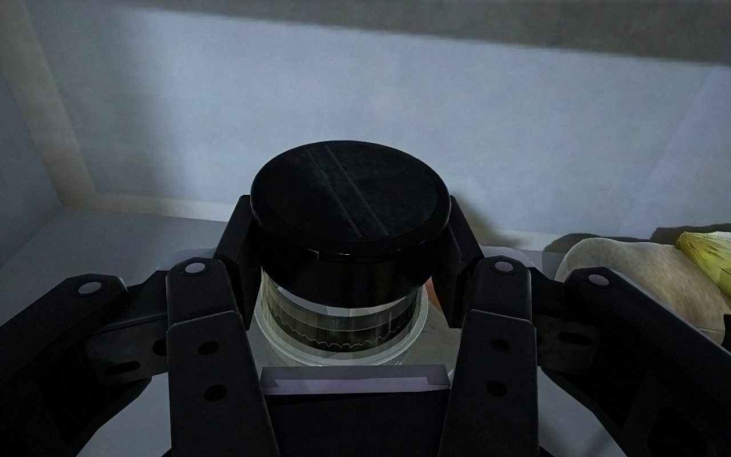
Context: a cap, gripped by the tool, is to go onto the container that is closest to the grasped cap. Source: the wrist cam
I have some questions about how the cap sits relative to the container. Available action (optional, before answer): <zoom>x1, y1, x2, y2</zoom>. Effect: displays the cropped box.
<zoom>160, 110, 490, 440</zoom>
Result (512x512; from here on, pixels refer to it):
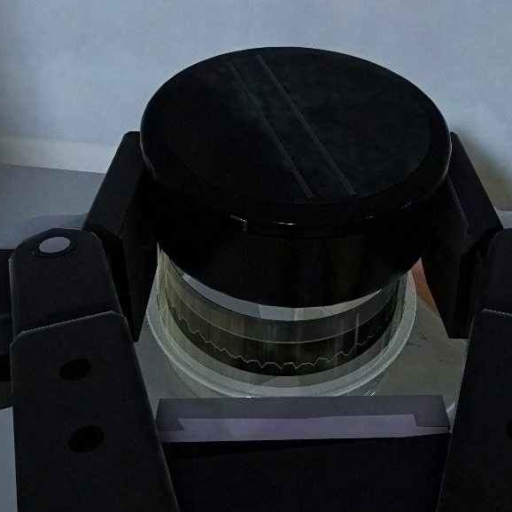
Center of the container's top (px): x=286, y=226
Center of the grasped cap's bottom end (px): x=292, y=200
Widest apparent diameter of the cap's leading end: 285 px
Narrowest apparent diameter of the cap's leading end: 187 px
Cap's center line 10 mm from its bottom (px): x=295, y=159
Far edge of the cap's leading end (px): x=298, y=121
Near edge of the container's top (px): x=279, y=328
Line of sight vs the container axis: 47.0°
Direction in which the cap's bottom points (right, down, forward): [-0.07, 0.77, 0.63]
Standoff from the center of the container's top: 3.1 mm
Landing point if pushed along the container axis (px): x=292, y=212
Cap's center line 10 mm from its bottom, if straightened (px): x=295, y=159

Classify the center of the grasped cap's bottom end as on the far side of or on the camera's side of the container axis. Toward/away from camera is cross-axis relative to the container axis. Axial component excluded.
Far side

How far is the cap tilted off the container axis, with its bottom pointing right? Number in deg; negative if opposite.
0.2
